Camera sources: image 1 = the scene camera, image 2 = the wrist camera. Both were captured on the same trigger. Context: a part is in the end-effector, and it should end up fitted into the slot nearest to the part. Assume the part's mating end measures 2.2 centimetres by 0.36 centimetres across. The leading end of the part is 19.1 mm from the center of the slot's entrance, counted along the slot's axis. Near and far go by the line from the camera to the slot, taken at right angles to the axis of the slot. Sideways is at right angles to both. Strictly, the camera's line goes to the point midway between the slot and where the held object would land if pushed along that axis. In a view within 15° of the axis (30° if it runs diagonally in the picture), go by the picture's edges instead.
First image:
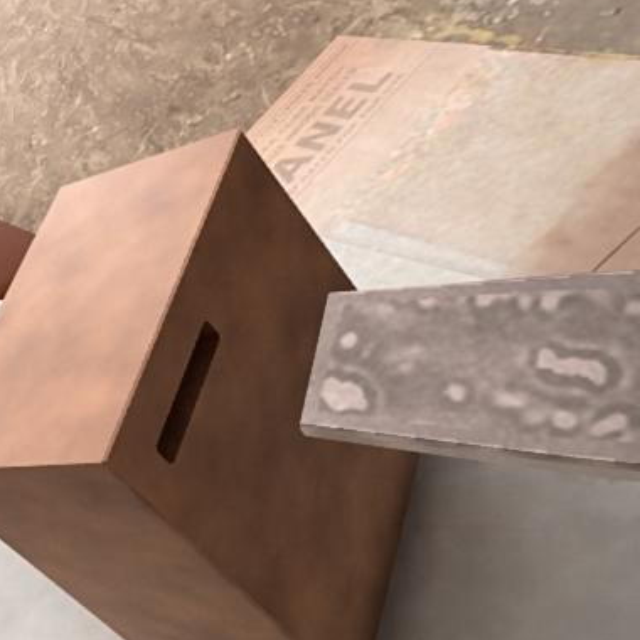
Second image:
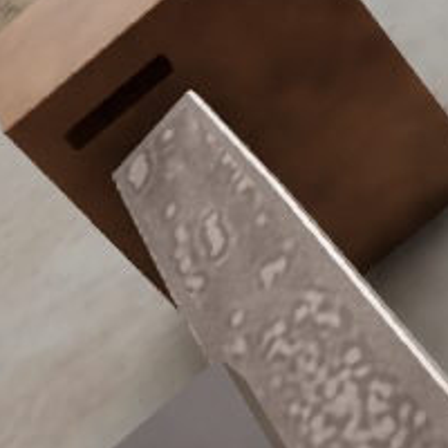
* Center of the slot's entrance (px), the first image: (189, 390)
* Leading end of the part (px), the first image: (317, 362)
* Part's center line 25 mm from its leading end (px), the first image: (539, 368)
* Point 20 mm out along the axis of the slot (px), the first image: (318, 376)
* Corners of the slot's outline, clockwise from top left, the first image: (205, 318), (221, 336), (172, 466), (154, 449)
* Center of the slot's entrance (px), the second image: (118, 102)
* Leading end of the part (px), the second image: (155, 137)
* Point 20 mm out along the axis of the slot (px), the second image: (144, 148)
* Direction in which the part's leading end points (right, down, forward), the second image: [-0.41, -0.57, 0.71]
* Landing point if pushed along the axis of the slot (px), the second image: (130, 94)
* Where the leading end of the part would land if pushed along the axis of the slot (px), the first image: (195, 377)
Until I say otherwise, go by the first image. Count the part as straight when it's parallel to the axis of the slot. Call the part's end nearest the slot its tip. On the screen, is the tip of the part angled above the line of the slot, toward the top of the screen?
Yes
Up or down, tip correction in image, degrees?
Down 8°
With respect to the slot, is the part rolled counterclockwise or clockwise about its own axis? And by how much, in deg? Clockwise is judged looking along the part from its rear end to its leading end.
Counterclockwise, 10 deg
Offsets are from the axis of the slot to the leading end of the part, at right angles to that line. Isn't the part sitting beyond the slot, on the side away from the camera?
Yes
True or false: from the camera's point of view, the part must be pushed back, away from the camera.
False
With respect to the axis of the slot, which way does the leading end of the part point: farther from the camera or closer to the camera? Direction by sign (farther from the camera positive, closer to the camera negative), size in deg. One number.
-11
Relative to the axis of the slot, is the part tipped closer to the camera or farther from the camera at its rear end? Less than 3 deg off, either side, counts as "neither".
Farther
